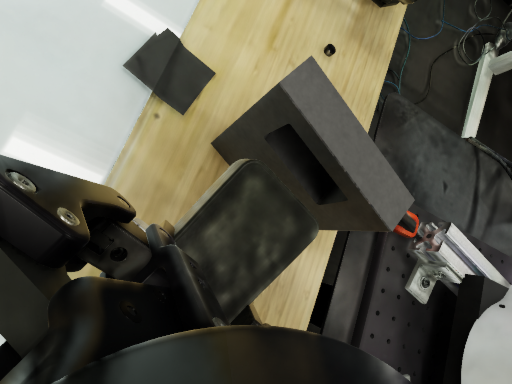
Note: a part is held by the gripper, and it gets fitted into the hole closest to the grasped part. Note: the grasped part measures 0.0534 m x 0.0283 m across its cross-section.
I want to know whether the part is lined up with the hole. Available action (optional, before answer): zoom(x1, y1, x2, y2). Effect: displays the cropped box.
zoom(170, 20, 430, 280)
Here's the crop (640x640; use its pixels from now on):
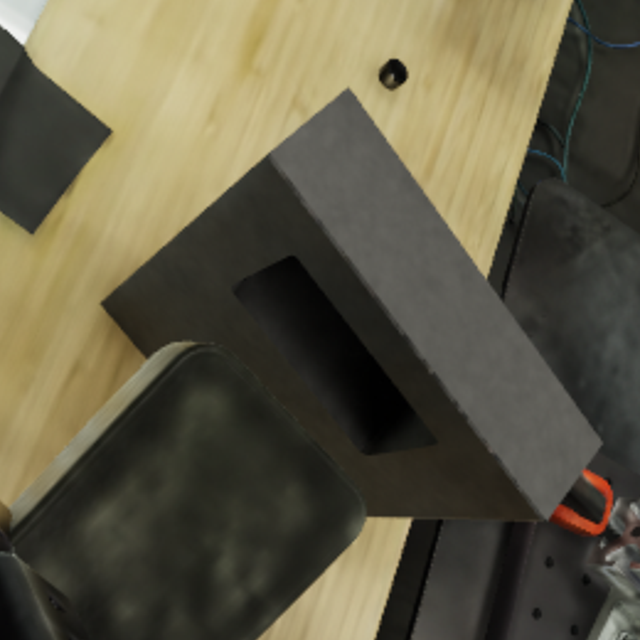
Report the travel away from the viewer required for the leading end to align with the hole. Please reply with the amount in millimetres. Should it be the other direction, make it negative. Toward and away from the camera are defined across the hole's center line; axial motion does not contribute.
+10.4
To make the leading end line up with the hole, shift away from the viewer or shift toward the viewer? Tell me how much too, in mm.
Away, 10.4 mm
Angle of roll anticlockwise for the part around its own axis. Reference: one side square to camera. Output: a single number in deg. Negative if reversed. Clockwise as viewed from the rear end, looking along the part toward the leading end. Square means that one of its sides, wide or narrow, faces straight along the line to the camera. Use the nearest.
-15
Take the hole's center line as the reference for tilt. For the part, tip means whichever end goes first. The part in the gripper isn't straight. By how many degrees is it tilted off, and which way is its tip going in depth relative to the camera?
15°, tip toward the camera
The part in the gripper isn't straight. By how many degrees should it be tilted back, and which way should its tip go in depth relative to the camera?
15°, tip away from the camera
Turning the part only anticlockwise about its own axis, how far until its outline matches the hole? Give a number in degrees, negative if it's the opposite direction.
-1
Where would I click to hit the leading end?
(280, 413)
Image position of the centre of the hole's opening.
(330, 363)
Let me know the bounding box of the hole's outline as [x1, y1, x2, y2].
[228, 250, 442, 455]
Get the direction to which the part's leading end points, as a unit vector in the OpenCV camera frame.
[0.70, -0.71, 0.10]
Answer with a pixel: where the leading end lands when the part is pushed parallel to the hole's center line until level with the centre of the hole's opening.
(346, 345)
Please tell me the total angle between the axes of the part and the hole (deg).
15 deg
